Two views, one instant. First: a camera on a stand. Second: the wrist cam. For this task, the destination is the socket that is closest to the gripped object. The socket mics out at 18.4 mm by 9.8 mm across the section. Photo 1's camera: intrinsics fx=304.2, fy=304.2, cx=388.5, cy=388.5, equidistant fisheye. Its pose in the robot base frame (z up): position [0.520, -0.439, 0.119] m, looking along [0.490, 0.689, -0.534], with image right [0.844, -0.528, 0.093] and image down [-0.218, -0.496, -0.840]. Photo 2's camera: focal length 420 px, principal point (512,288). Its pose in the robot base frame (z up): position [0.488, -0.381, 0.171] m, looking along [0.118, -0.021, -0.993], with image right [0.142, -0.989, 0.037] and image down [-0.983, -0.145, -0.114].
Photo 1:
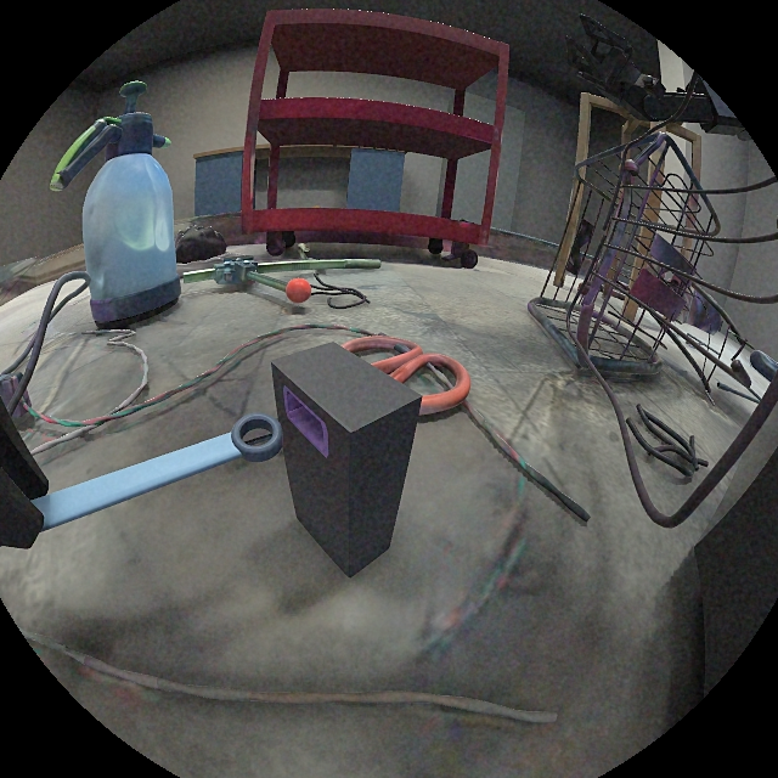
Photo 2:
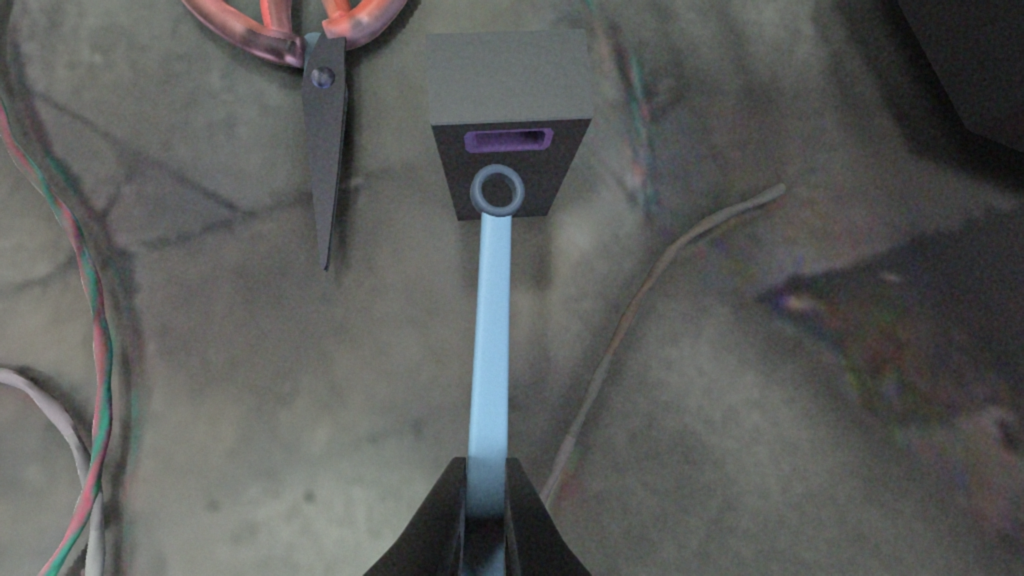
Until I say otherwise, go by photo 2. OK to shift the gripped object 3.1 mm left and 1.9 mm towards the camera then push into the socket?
No. That move goes the wrong way. Tilt the gripped object's tail end 6 degrees right, pivoting on its leading end. Turn it 11 degrees counterclockwise, as seen from its tail end. Shift the gripped object 3.1 mm right and 1.9 mm towards the camera. Then guide it straight in.

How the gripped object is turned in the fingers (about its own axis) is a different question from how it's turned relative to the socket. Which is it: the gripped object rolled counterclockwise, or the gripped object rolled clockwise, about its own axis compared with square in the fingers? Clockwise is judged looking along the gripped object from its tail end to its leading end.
Clockwise
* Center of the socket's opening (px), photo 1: (304,420)
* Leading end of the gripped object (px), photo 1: (280,428)
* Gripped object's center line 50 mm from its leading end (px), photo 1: (111,488)
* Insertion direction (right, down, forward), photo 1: [0.71, -0.32, 0.63]
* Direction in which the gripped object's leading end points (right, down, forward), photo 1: [0.78, -0.28, 0.56]
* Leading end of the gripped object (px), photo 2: (498,166)
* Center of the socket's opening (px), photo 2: (508,141)
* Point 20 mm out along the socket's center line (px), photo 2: (514,217)
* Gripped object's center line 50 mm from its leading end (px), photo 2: (490,362)
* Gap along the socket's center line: 5.8 mm
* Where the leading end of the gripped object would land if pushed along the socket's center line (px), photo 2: (496,145)
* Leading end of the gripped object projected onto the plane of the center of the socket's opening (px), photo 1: (299,420)

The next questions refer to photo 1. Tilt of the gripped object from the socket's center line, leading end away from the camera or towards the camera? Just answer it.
Towards

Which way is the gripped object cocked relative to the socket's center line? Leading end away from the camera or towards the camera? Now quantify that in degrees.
Towards, 5 degrees
